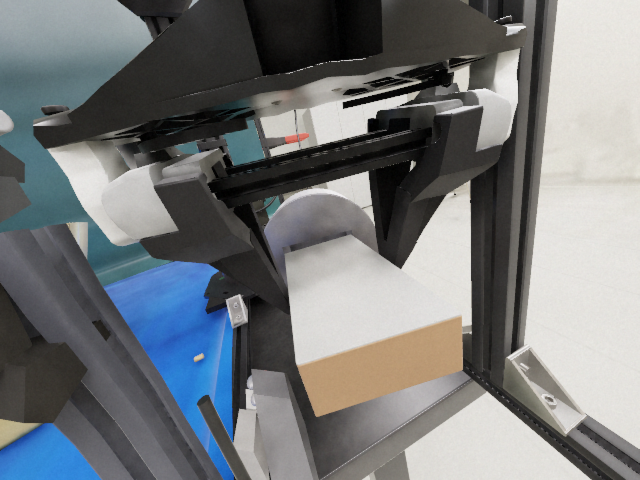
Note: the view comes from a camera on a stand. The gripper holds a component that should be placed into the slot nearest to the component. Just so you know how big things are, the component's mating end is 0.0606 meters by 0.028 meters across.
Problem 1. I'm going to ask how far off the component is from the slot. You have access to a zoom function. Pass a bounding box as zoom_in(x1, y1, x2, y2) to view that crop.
zoom_in(190, 170, 500, 480)
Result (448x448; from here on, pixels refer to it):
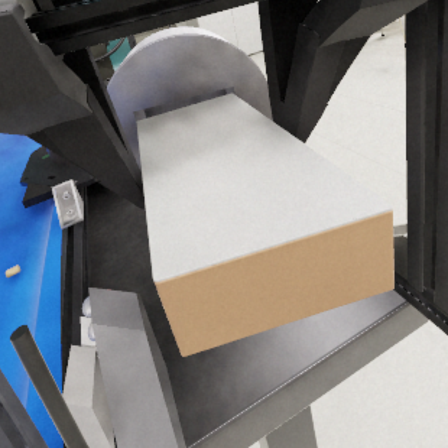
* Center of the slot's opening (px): [189, 121]
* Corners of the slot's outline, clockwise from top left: [133, 111], [233, 86], [242, 130], [147, 154]
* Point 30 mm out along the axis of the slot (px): [193, 143]
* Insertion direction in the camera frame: [-0.07, -0.32, 0.94]
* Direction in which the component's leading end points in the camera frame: [-0.19, -0.28, 0.94]
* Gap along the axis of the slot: 6 mm
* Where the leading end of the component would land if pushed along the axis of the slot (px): [190, 124]
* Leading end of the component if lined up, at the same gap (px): [189, 125]
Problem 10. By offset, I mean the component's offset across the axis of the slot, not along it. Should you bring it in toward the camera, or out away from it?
In toward the camera
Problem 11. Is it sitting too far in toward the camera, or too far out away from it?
Too far out away from it
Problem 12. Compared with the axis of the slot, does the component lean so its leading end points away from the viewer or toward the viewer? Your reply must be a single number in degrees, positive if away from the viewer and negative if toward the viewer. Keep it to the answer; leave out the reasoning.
1
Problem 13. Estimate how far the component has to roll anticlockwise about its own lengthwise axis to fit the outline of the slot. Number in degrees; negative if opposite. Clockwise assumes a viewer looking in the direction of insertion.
0
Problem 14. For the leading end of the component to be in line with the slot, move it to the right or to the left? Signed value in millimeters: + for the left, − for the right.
0
